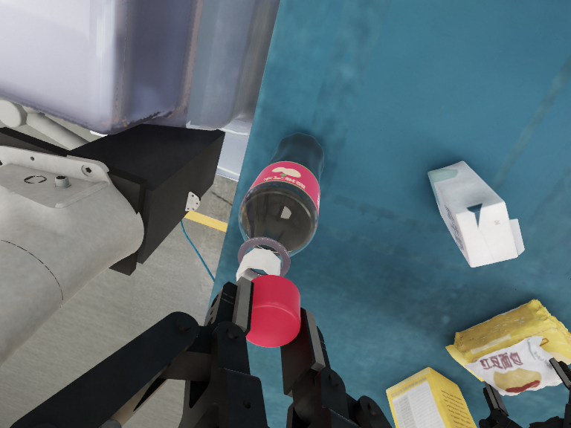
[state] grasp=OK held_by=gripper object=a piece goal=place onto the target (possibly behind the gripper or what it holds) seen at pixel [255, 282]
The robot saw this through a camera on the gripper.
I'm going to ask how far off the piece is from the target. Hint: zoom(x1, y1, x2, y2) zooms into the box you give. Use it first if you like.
zoom(210, 220, 340, 350)
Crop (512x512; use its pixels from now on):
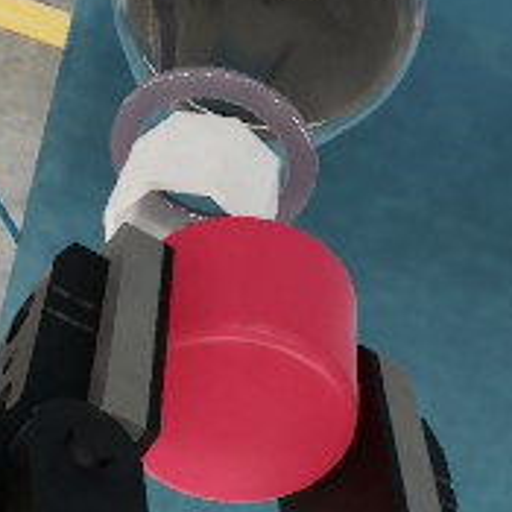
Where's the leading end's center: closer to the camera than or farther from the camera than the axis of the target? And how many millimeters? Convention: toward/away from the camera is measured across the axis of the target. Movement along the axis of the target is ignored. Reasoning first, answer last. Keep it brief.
Leading end at (243, 305), target at (181, 247)
Gap along the axis ≈ 14.9 mm
Pushed straight on, it lands at (262, 233)
Its miss has a component of 37.0 px closer to the camera
Scale that way ≈ 5.22 px/mm
Offset = 37.0 / 5.22 = 7.1 mm
Final answer: Closer, 7.1 mm
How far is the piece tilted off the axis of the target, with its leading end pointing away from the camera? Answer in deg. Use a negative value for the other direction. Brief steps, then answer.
Leading end at (243, 305)
20 mm back along its center line: (232, 421)
If it were straight, that would be at (212, 421)
The difference has a component of 4.7 px closer to the camera
At about 5.77 px/mm, that's 4.7 / 5.77 = 0.8 mm
Its rear end leans asin(0.8 / 20) = 2° that way, so its leading end points farther from the camera
Final answer: 2
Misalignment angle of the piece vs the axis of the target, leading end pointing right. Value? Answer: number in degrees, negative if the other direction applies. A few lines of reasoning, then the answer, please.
Leading end at (243, 305)
20 mm back along its center line: (232, 421)
If it were straight, that would be at (212, 421)
The difference has a component of 19.0 px right
At about 8.31 px/mm, that's 19.0 / 8.31 = 2.3 mm
Its rear end leans asin(2.3 / 20) = 7° that way, so its leading end points left
Final answer: -7
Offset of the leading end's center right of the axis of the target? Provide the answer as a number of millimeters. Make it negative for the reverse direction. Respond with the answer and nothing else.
10.7
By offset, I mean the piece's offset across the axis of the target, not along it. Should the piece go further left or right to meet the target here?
left
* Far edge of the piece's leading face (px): (218, 384)
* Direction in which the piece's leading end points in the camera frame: [0.03, -0.47, 0.88]
